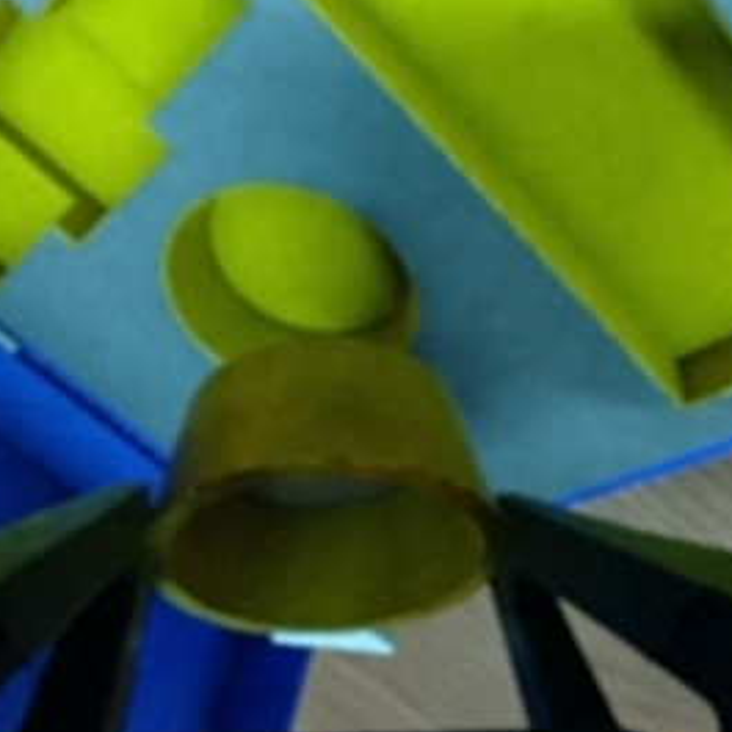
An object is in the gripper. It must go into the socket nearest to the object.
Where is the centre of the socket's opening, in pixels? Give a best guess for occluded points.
(286, 301)
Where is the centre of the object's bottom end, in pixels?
(321, 426)
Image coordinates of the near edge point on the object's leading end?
(363, 337)
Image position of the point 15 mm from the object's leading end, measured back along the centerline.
(323, 500)
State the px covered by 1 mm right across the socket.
4.5
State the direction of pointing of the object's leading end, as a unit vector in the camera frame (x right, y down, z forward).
[-0.03, -0.67, 0.75]
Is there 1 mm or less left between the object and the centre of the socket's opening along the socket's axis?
No
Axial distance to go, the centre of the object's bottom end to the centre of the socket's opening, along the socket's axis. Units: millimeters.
30.9 mm
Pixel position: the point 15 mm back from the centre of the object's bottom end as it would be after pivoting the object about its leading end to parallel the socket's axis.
(299, 493)
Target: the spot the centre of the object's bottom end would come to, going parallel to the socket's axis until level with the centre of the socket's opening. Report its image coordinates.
(355, 321)
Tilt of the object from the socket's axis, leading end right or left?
Left
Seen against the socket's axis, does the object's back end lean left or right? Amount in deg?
16 degrees right
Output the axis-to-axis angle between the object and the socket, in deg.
16
